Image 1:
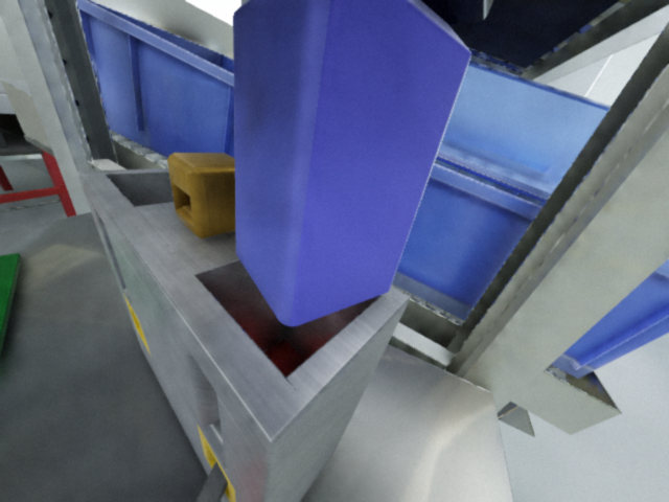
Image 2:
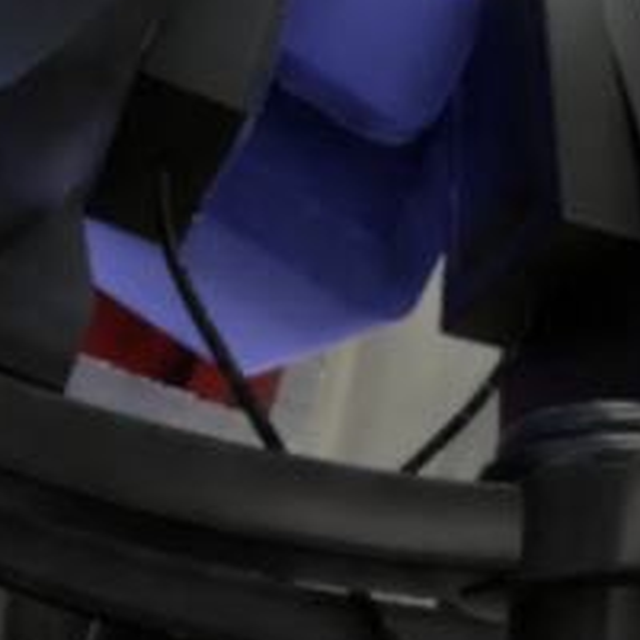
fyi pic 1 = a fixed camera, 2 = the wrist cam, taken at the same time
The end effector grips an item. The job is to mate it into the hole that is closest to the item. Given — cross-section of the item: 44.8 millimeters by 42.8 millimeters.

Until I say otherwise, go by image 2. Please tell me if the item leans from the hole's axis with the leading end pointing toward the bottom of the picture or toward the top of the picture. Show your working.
Leading end at (206, 228)
50 mm back along its center line: (281, 136)
If it were straight, that would be at (298, 161)
The difference has a component of 23.4 px toward the top of the picture
At about 6.96 px/mm, that's 23.4 / 6.96 = 3.4 mm
Its back end leans asin(3.4 / 50) = 4° that way, so its leading end points toward the bottom of the picture
Answer: down

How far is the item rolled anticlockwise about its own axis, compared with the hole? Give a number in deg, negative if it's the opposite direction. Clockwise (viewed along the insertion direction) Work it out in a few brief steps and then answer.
Across its leading end, its midline runs from (108, 160) to (307, 291)
Matched to the hole, that would run from (94, 183) to (317, 267)
So it's rolled about 14° clockwise
Answer: -14

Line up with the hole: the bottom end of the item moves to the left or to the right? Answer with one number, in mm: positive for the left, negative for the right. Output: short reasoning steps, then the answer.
Leading end at (206, 228), hole at (186, 268)
Gap along the axis ≈ 3.7 mm
Pushed straight in, it lands at (201, 231)
Its miss has a component of 14.3 px to the right
Scale that way ≈ 5.18 px/mm
Offset = 14.3 / 5.18 = 2.8 mm
Answer: +2.8

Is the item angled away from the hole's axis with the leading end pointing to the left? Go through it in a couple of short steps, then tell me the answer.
Leading end at (206, 228)
50 mm back along its center line: (281, 136)
If it were straight, that would be at (298, 161)
The difference has a component of 17.1 px to the left
At about 7.0 px/mm, that's 17.1 / 7.0 = 2.4 mm
Its back end leans asin(2.4 / 50) = 3° that way, so its leading end points to the right
Answer: no

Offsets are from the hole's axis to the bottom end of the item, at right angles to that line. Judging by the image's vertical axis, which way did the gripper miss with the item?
Up
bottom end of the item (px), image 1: (311, 270)
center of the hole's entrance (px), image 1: (293, 285)
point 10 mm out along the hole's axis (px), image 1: (296, 263)
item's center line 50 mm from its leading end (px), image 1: (335, 117)
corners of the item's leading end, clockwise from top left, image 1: (233, 250), (325, 238), (394, 290), (285, 332)
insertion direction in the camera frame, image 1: [-0.20, 0.84, 0.51]
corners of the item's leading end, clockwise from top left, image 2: (169, 81), (357, 203), (250, 385), (40, 246)
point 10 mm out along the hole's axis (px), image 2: (199, 261)
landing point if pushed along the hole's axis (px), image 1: (310, 278)

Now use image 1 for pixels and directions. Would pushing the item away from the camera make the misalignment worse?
Yes

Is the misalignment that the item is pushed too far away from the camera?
Yes
